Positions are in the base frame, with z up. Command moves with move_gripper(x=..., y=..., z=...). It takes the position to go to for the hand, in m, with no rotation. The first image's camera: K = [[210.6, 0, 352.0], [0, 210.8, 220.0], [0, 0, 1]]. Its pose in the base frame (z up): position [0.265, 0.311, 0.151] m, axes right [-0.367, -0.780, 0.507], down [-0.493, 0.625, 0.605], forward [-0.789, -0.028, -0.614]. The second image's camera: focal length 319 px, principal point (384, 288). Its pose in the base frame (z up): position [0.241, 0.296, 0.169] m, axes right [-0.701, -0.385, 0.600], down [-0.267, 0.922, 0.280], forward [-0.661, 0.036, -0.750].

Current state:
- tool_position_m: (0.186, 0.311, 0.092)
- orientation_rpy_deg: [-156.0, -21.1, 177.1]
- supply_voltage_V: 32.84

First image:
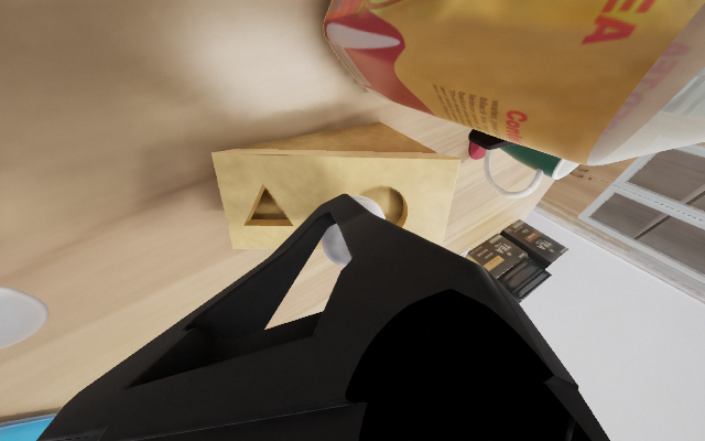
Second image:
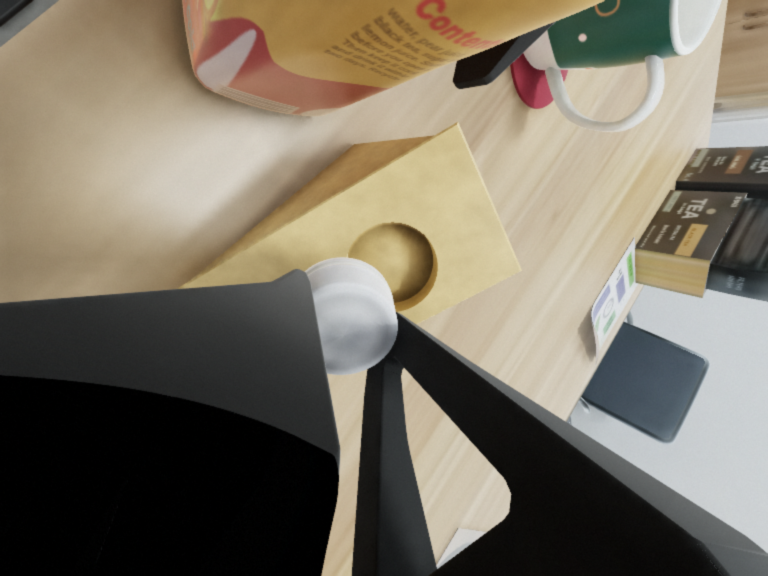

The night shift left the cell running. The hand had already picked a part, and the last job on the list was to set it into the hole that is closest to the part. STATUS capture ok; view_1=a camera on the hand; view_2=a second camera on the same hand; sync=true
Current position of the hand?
(0.186, 0.311, 0.092)
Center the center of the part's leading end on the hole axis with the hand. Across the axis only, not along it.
move_gripper(x=0.177, y=0.301, z=0.101)
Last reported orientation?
[-156.0, -21.1, 177.1]
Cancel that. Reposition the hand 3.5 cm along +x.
move_gripper(x=0.221, y=0.311, z=0.092)
